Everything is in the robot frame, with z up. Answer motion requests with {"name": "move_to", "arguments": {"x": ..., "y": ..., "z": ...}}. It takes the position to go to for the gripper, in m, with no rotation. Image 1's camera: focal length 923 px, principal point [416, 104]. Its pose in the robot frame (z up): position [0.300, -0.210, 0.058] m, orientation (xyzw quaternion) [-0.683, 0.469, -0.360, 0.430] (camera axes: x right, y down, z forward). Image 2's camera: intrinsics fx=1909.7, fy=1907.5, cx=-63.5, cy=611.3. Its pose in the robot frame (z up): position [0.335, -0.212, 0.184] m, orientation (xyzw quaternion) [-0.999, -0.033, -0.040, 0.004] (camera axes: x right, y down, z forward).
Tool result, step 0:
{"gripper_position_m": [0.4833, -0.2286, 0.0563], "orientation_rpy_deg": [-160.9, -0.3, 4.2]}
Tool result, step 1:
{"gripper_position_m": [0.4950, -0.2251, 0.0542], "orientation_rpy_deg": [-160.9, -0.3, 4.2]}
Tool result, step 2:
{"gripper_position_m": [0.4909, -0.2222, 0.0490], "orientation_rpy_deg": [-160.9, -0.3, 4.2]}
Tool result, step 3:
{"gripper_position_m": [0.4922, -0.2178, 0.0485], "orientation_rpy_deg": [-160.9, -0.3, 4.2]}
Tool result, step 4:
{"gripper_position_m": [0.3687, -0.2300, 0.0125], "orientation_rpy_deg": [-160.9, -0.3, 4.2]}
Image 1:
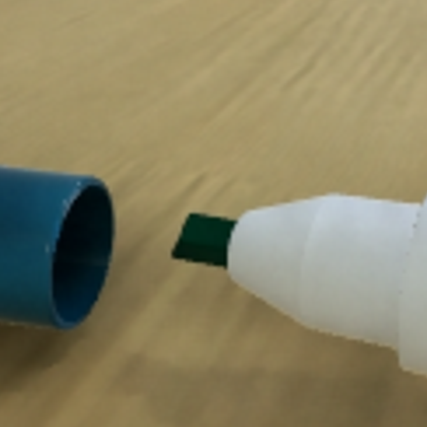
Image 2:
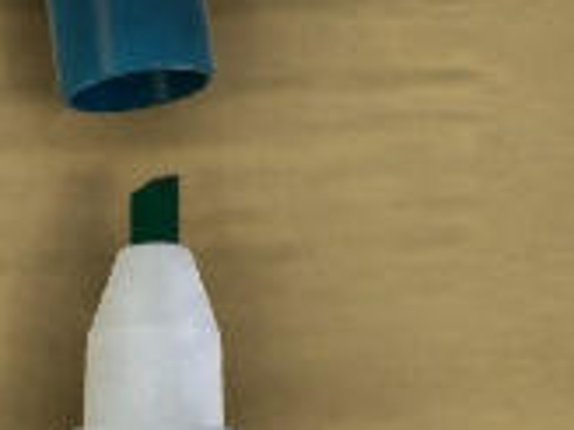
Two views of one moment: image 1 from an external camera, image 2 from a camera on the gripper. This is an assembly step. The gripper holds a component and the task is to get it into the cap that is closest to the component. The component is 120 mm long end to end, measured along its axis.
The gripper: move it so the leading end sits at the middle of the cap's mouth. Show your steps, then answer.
Now at [0.3687, -0.2300, 0.0125]
Move by [-0.0020, 0.0082, -0.0028]
x: 0.3687 - 0.0020 = 0.3667
y: -0.2300 + 0.0082 = -0.2218
z: 0.0125 - 0.0028 = 0.0097
Answer: {"name": "move_to", "arguments": {"x": 0.3667, "y": -0.2218, "z": 0.0097}}
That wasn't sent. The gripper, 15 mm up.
{"name": "move_to", "arguments": {"x": 0.3687, "y": -0.2300, "z": 0.0275}}
